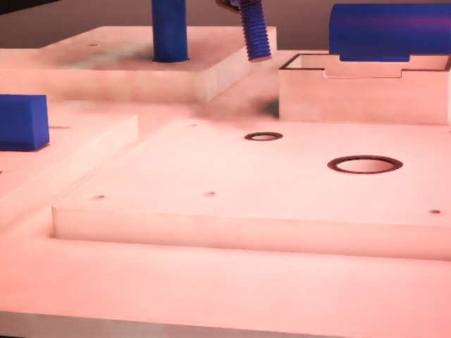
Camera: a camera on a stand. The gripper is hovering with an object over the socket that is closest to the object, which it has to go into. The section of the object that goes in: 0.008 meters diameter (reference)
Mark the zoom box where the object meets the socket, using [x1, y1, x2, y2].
[160, 0, 350, 190]
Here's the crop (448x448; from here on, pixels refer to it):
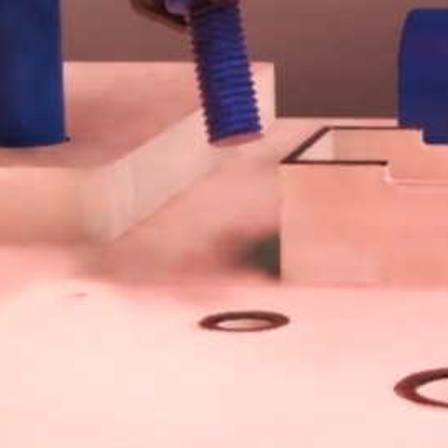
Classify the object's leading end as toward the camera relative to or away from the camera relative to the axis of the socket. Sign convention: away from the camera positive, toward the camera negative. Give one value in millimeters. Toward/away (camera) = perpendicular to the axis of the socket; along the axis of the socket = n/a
2.4
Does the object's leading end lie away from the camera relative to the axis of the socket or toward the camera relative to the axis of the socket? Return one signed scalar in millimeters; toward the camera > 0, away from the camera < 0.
-2.4
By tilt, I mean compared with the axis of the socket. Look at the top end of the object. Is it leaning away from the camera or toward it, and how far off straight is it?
Away from the camera, 19 degrees
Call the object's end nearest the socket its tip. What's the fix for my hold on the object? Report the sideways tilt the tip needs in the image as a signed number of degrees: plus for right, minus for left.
-9°
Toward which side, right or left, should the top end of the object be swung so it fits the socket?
right
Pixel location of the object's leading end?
(236, 140)
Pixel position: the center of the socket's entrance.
(244, 321)
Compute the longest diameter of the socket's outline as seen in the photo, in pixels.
62 px
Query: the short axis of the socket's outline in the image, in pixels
14 px
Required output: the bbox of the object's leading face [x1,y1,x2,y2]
[207, 133, 264, 147]
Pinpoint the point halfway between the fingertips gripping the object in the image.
(189, 6)
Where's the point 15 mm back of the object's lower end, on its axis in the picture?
(217, 36)
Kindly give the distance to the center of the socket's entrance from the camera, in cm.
34.9 cm
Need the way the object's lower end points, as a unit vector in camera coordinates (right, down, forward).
[0.17, 0.98, -0.08]
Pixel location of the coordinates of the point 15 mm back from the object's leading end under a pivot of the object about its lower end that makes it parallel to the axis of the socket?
(233, 33)
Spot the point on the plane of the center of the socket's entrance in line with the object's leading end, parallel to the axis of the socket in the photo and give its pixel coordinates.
(240, 317)
